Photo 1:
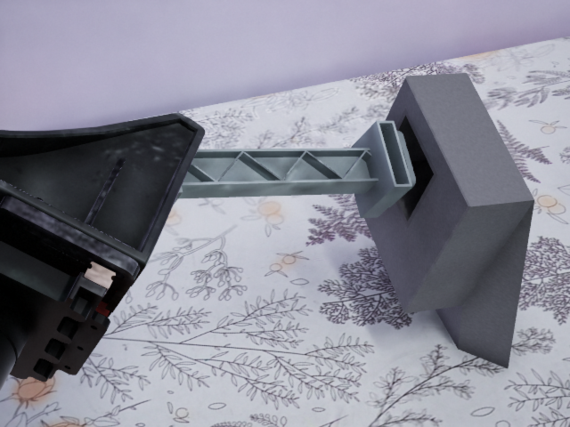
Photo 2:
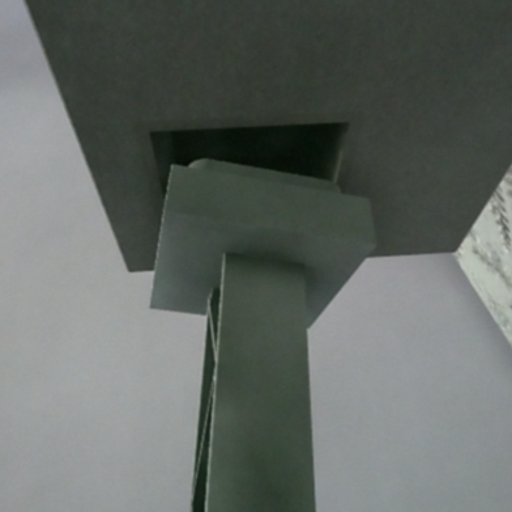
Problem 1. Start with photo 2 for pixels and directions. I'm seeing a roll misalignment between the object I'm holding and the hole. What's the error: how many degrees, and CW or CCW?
12.9° CW

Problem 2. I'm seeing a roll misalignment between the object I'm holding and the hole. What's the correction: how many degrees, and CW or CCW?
12.9° CCW

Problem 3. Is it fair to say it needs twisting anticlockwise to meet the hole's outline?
Yes

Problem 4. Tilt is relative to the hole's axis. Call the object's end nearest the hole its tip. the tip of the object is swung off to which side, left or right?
right

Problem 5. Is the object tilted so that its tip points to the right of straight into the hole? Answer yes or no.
yes

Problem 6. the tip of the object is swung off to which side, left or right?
right

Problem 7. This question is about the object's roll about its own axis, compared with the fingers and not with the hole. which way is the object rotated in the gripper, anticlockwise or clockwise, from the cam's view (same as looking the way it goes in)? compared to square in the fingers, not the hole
clockwise

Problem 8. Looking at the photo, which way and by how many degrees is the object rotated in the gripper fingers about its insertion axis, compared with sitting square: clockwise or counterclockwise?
clockwise, 2.0°

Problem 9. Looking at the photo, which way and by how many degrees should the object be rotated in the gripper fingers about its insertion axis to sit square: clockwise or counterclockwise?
counterclockwise, 2.0°
